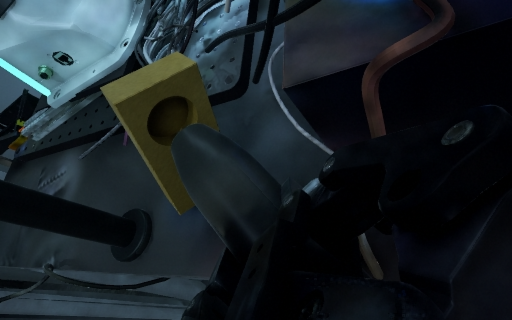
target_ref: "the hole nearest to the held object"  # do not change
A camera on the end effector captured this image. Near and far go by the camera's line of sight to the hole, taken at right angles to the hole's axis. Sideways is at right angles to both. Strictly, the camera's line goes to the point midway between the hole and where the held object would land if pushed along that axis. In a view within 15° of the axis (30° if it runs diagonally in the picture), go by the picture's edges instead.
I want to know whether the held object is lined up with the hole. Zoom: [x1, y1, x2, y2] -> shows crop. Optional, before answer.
[50, 50, 250, 250]
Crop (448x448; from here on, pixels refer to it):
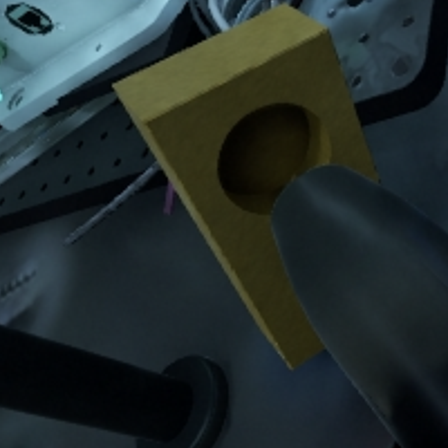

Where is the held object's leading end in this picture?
[312, 200]

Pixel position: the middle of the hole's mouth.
[277, 160]

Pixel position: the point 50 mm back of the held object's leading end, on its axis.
[431, 339]

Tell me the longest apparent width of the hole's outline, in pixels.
121 px

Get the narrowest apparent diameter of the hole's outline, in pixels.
103 px

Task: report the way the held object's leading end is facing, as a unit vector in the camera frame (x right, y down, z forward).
[-0.63, -0.65, 0.44]

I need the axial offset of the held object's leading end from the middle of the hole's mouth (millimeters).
34.7 mm

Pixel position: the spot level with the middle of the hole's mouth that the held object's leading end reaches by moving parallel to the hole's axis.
[256, 148]

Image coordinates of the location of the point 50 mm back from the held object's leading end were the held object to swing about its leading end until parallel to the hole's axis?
[423, 305]

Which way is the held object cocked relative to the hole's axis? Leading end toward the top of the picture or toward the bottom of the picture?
Up

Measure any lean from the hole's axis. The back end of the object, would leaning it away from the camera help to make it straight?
No

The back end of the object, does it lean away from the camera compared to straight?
Yes

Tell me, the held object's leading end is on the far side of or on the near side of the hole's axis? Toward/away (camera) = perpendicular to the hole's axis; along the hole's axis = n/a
Near side

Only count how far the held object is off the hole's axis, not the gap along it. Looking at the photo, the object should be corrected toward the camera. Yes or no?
No
